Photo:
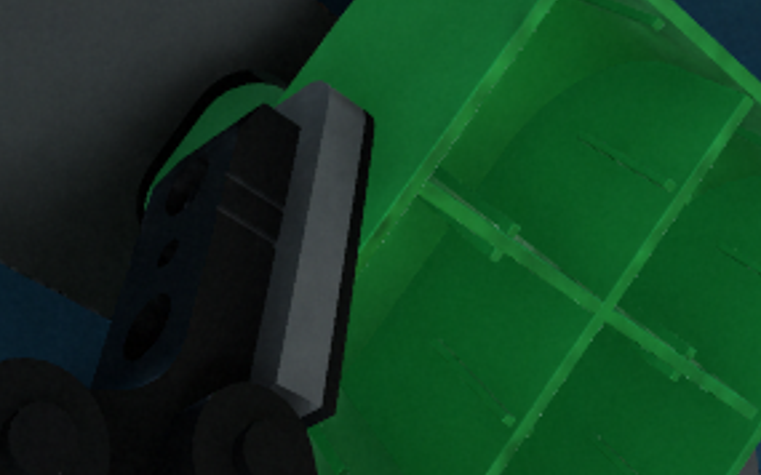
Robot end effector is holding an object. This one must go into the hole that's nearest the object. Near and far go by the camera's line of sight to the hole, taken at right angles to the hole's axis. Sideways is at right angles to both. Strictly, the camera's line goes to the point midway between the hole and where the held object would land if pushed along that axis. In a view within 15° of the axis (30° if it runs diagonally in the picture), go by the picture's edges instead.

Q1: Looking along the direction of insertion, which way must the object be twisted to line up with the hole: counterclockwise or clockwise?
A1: clockwise
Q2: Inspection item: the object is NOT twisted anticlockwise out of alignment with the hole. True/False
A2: False
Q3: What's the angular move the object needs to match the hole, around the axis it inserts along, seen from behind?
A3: 2 degrees clockwise
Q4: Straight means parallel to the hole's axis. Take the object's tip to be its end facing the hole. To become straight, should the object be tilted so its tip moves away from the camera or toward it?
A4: It should be tilted so its tip moves toward the camera.
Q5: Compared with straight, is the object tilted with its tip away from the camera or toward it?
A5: It's tilted with its tip away from the camera.
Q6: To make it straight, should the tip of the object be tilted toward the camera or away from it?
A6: The tip should be tilted 7° toward the camera.
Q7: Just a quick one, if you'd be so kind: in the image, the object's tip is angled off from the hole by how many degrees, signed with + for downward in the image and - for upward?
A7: -7°
